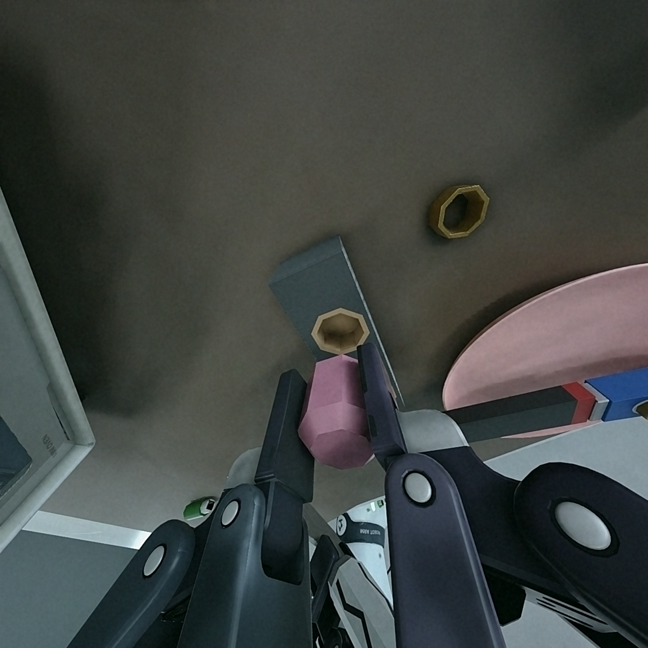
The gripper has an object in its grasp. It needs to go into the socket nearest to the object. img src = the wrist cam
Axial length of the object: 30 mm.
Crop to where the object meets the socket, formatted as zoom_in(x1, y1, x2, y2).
zoom_in(210, 250, 480, 520)
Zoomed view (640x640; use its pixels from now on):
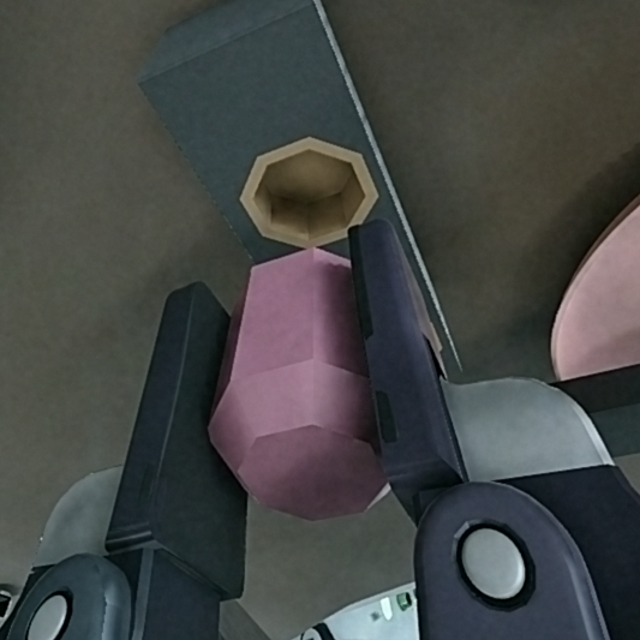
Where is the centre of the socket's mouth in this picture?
(308,197)
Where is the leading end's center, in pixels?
(313,315)
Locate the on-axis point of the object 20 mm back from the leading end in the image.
(312,409)
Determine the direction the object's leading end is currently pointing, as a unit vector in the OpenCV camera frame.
[0.08, -0.43, 0.90]
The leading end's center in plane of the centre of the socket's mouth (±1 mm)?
no
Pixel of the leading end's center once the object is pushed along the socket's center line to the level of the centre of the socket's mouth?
(302,167)
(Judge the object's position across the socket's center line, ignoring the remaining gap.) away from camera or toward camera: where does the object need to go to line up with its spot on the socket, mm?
away from camera, 10 mm
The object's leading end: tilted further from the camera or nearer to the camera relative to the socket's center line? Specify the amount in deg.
9° further
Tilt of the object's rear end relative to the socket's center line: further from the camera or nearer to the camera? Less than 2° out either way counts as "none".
nearer
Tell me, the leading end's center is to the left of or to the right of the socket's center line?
left
